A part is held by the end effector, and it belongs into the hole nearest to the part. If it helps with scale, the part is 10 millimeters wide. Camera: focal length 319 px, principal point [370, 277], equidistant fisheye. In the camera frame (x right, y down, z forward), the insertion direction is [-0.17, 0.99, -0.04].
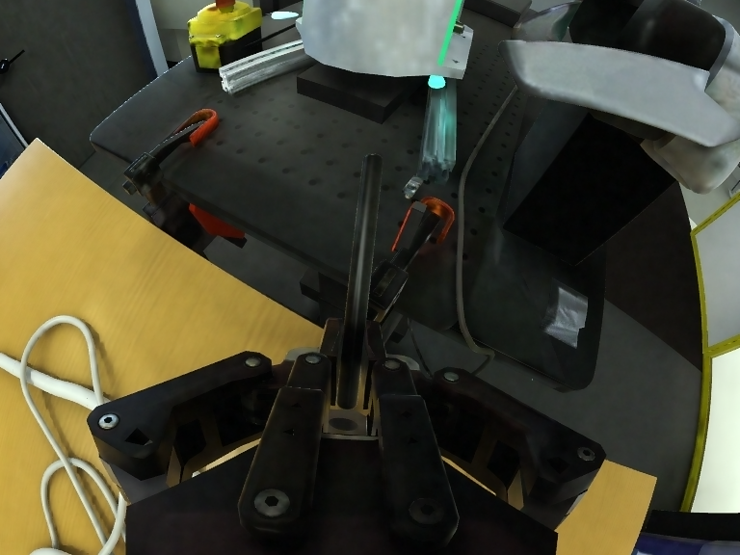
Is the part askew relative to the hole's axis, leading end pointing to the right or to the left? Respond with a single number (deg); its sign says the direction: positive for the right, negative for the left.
3

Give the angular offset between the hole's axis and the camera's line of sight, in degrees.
65

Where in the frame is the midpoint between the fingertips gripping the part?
[353, 339]

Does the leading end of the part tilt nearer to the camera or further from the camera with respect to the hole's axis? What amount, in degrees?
0°

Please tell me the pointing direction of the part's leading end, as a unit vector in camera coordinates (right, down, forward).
[-0.11, 0.99, -0.04]

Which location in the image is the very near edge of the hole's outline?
[342, 430]

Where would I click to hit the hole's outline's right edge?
[358, 426]

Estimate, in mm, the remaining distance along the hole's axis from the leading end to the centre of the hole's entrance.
8.7 mm

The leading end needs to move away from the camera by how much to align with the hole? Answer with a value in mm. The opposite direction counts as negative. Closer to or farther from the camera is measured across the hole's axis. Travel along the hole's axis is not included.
-0.7

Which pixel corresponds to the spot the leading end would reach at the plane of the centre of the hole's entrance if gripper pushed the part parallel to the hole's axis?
[343, 423]

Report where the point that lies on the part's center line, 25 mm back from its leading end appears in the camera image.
[351, 358]

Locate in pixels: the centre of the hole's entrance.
[343, 423]

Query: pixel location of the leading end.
[346, 407]

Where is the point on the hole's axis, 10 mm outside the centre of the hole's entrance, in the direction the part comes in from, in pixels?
[346, 405]

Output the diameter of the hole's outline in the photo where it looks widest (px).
30

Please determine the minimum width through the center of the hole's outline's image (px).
12
